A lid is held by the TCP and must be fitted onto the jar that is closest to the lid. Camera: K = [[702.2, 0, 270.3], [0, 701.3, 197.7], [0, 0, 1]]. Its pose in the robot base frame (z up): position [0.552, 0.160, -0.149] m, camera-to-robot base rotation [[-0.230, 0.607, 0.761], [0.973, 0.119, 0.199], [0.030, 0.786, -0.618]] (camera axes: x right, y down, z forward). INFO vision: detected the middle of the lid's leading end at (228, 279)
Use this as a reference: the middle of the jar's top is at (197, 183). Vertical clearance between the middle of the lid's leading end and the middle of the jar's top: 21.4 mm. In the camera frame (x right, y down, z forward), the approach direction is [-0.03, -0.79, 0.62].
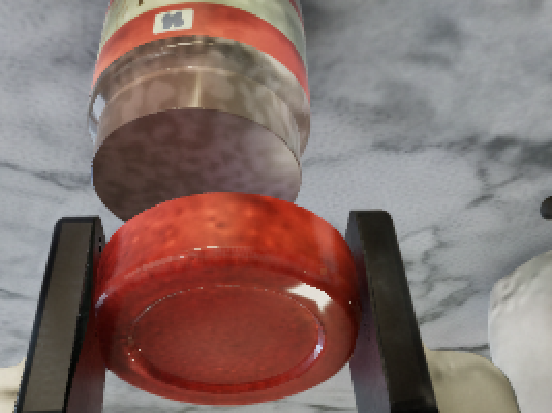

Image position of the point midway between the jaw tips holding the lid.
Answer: (225, 237)
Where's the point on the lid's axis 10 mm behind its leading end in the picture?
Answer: (227, 329)
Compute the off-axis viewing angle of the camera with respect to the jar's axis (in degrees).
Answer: 50.7
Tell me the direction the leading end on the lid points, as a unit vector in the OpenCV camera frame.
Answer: [-0.04, -0.73, 0.69]
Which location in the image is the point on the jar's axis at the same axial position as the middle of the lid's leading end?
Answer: (192, 279)
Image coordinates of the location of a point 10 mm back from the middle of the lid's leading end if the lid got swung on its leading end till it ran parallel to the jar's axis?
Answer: (227, 332)
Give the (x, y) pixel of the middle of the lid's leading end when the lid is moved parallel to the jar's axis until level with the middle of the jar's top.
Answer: (229, 183)
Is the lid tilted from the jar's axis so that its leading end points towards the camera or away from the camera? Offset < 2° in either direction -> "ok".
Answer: away
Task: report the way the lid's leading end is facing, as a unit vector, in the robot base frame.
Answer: [0.09, 0.01, -1.00]
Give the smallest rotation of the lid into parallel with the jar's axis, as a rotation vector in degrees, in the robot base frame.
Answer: [-1, 5, 0]
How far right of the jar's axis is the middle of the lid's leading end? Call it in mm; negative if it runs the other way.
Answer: 6
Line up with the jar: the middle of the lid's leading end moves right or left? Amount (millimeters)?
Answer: 6 mm left
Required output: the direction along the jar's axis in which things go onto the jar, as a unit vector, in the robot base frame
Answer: [0.00, 0.00, -1.00]
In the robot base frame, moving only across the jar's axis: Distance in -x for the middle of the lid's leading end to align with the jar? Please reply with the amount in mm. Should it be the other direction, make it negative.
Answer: -1
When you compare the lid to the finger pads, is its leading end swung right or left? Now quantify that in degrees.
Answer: 1.4° right
